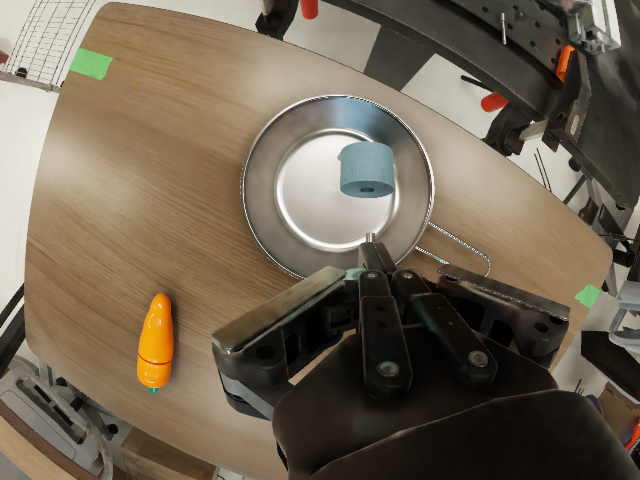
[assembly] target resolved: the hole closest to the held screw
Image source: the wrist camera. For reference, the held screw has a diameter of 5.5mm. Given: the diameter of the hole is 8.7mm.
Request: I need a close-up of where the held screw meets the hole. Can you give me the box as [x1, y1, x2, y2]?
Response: [330, 150, 430, 250]
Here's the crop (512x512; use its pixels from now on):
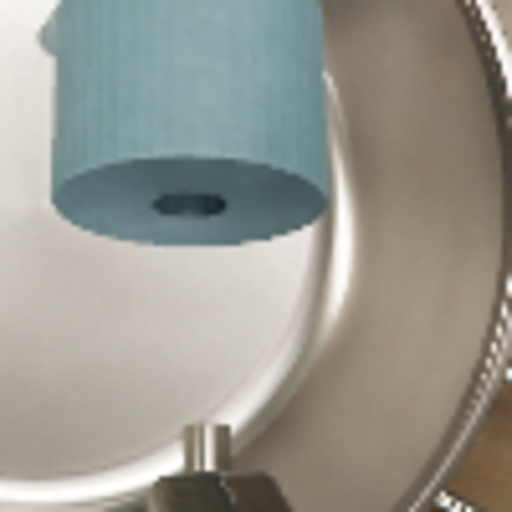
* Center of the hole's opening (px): x=189, y=205
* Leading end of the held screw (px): x=205, y=425
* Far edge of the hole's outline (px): x=189, y=217
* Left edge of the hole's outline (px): x=151, y=205
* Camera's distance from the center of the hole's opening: 18.0 cm
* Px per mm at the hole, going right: 8.7
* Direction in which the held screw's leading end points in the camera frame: [-0.03, -0.99, 0.10]
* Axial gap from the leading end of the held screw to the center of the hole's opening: 25.5 mm
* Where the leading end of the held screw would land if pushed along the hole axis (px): x=206, y=207
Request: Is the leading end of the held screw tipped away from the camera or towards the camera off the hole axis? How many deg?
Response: 5° towards
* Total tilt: 6°
